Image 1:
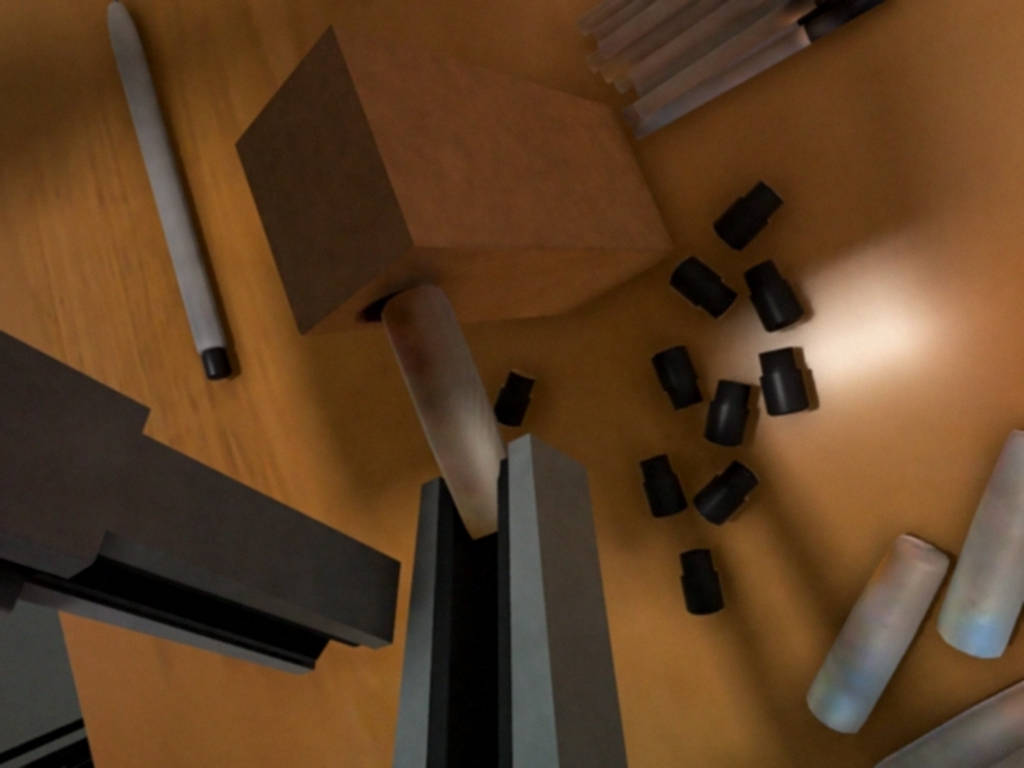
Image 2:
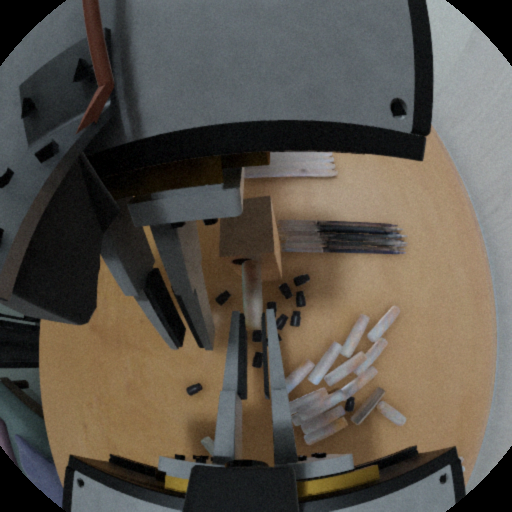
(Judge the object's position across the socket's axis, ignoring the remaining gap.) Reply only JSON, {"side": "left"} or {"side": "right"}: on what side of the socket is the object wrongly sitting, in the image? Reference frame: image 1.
{"side": "right"}
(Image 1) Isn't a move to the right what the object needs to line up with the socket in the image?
No
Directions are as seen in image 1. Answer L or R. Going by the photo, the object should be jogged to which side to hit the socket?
L
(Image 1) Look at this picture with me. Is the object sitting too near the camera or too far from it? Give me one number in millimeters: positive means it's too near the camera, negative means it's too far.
+5.1 mm
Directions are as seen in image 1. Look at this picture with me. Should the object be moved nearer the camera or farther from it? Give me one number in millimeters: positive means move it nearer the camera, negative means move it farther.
-5.1 mm
